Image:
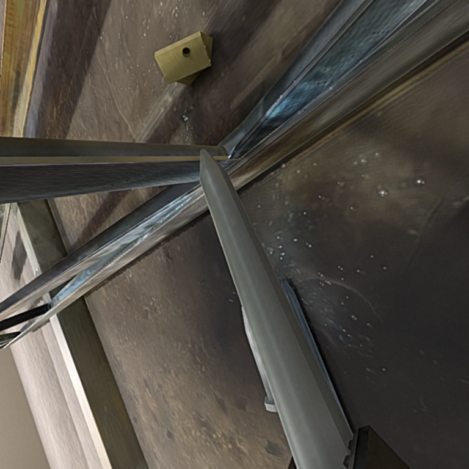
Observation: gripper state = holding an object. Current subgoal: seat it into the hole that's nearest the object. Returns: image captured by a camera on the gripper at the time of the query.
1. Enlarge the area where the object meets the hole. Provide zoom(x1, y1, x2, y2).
zoom(80, 0, 310, 230)
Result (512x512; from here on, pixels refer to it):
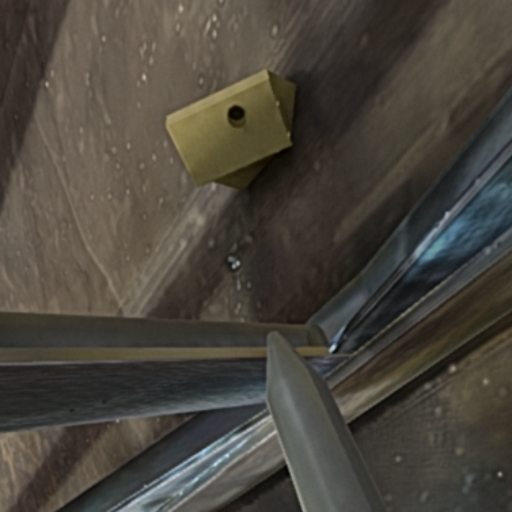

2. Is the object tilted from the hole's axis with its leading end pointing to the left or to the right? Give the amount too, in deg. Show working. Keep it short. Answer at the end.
Leading end at [273, 335]
50 mm back along its center line: [311, 429]
If it were straight, that would be at [290, 441]
The difference has a component of 22.1 px to the right
At about 3.74 px/mm, that's 22.1 / 3.74 = 5.9 mm
Its tail end leans asin(5.9 / 50) = 7° that way, so its leading end points to the left
Answer: Left, 7°

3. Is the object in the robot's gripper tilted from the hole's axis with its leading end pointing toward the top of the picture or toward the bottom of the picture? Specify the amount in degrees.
Down, 3°

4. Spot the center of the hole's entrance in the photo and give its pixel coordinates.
[237, 116]

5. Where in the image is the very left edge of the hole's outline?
[227, 117]

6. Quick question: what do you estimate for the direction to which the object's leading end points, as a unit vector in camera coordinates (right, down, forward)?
[-0.29, -0.72, 0.64]

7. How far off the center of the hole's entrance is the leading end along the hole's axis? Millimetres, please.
Hard to tell from nearly end-on: about 205 to 245 mm. A side view would settle it.

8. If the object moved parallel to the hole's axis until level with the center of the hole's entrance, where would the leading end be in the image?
[237, 117]
